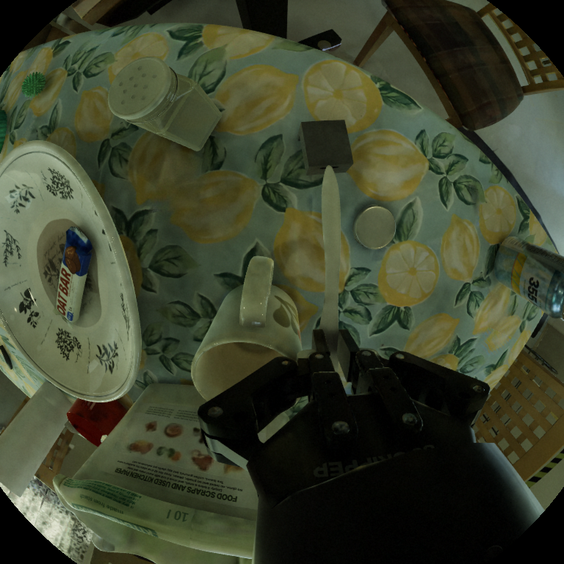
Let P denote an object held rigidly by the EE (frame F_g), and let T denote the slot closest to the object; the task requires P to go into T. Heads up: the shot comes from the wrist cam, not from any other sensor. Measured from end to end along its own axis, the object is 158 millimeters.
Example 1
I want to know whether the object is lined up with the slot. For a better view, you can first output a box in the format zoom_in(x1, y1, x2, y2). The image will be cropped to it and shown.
zoom_in(280, 140, 380, 240)
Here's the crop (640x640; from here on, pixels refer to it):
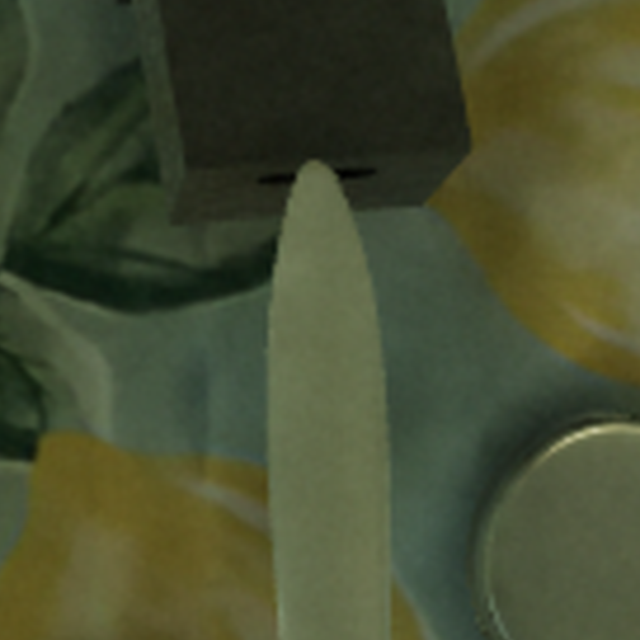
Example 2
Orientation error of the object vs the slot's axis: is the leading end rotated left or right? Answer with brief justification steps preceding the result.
Leading end at (314,161)
30 mm back along its center line: (328,444)
If it were straight, that would be at (357,443)
The difference has a component of 29.0 px left
At about 9.86 px/mm, that's 29.0 / 9.86 = 2.9 mm
Its back end leans asin(2.9 / 30) = 6° that way, so its leading end points right
=> Right
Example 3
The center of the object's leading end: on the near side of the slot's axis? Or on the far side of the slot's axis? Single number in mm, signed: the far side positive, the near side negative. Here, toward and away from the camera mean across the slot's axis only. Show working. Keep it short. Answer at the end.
Leading end at (314,161), slot at (315,176)
Gap along the axis ≈ 1.1 mm
Pushed straight in, it lands at (312,151)
Its miss has a component of 25.2 px to the near side
Scale that way ≈ 2.55 px/mm
Offset = 25.2 / 2.55 = 9.9 mm
=> -9.9
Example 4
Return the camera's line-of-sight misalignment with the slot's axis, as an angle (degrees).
74 degrees
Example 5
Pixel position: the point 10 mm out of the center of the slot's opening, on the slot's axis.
(329,262)
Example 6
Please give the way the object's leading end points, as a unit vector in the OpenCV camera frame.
[-0.04, -0.98, -0.19]
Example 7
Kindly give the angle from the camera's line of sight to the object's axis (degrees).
74 degrees
